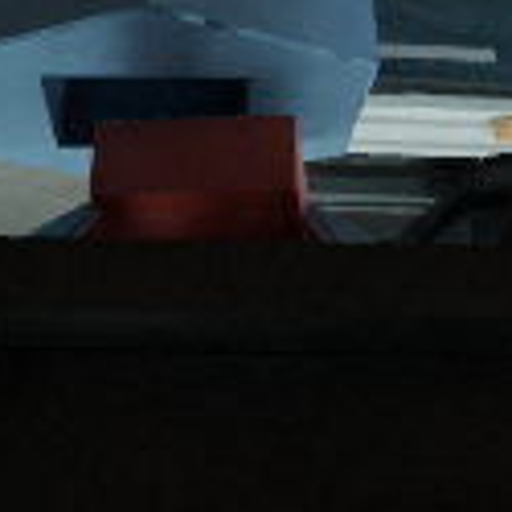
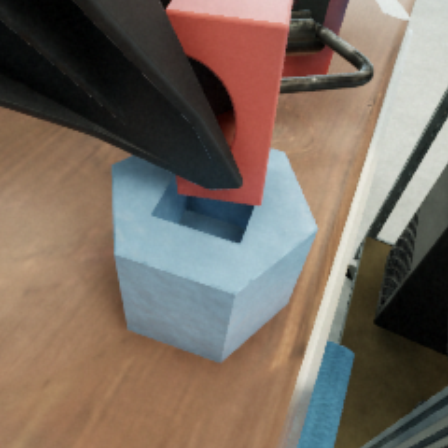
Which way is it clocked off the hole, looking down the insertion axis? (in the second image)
Counterclockwise

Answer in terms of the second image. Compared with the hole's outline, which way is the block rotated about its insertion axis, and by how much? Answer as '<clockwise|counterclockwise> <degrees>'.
counterclockwise 9

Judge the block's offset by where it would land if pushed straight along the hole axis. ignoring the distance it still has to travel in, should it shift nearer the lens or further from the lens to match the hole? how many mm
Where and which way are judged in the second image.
nearer the lens, 8 mm

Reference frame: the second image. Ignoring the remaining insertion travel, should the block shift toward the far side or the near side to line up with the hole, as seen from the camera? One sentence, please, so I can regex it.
It should shift toward the near side.

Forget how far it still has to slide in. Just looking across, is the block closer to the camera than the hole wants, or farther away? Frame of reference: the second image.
farther away

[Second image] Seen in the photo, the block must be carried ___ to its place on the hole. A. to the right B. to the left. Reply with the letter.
B

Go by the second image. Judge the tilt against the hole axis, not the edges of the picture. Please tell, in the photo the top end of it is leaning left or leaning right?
left

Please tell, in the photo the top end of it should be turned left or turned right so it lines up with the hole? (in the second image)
right

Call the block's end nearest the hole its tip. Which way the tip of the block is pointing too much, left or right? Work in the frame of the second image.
It points too much to the right.
